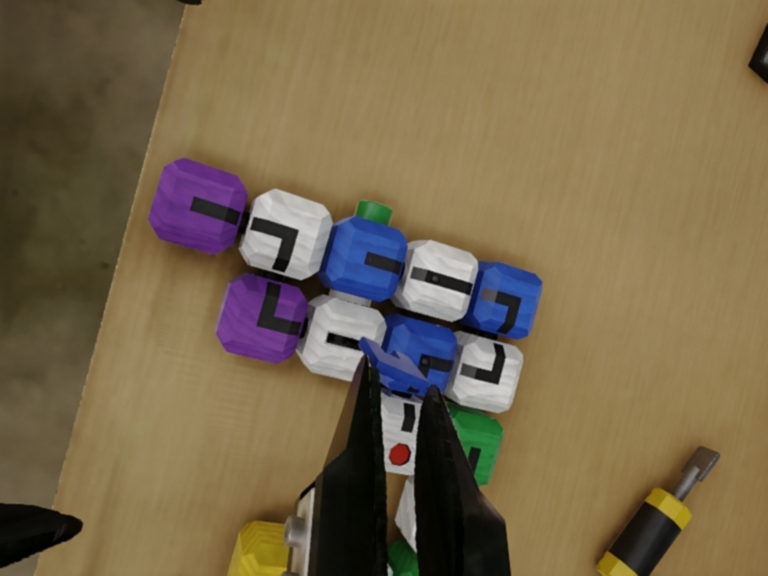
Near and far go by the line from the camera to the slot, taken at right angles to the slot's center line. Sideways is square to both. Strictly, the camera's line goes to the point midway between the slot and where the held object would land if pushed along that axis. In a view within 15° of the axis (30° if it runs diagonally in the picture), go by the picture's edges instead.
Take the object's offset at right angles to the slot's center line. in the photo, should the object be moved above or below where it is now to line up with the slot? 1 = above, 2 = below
2

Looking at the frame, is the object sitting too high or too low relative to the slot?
Too high

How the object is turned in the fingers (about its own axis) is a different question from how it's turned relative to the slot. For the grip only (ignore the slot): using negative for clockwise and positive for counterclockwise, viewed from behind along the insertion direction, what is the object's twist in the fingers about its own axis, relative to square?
-8°

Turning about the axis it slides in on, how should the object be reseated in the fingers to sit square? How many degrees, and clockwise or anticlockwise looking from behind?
8 degrees anticlockwise

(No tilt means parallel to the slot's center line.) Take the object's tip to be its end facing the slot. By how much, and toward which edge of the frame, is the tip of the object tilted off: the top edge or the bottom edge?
11° toward the top edge

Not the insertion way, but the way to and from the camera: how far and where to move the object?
4 mm farther from the camera

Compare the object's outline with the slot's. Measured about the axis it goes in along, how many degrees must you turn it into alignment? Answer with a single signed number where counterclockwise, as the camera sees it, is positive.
+9 degrees
